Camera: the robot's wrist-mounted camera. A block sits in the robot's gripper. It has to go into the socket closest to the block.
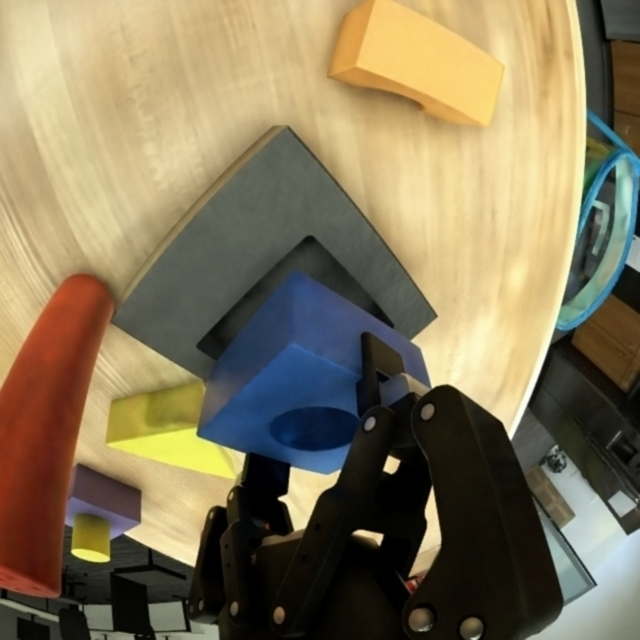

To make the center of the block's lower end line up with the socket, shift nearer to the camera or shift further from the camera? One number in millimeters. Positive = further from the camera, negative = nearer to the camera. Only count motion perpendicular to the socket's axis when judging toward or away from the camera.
-0.6
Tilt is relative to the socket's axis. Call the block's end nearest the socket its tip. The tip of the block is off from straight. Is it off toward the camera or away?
toward
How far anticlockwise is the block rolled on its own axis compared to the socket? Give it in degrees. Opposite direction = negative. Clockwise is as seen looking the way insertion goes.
13.1
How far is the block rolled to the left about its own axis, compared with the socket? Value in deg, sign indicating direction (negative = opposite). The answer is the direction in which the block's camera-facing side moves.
13.1
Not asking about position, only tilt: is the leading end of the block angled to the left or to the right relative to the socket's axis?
Right
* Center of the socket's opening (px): [302, 336]
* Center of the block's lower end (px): [313, 361]
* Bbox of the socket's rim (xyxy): [193, 231, 397, 408]
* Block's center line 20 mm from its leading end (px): [314, 396]
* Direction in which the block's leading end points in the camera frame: [-0.03, -0.67, 0.74]
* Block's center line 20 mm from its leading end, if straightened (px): [326, 390]
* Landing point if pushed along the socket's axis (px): [303, 337]
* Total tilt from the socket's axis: 17.0°
